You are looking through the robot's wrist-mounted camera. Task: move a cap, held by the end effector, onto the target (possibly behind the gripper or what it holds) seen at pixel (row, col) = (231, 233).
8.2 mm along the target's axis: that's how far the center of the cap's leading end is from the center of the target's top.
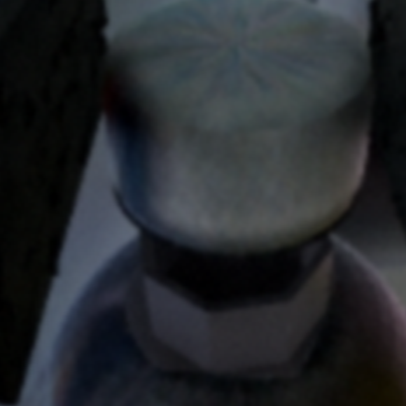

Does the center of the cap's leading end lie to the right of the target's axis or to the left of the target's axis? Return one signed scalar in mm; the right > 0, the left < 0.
0.5

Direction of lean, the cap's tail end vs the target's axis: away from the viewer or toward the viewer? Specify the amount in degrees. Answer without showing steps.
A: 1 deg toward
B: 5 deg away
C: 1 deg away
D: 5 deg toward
B

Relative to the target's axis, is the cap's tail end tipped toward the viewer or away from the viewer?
away

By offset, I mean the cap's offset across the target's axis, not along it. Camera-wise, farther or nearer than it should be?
Farther

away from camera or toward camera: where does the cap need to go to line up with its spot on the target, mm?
toward camera, 3.6 mm
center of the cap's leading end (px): [236, 168]
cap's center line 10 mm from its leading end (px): [236, 104]
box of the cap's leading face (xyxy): [111, 97, 361, 259]
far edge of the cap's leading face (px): [234, 97]
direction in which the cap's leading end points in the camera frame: [0.01, 0.83, 0.55]
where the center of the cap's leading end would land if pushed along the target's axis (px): [236, 211]
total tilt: 5 deg
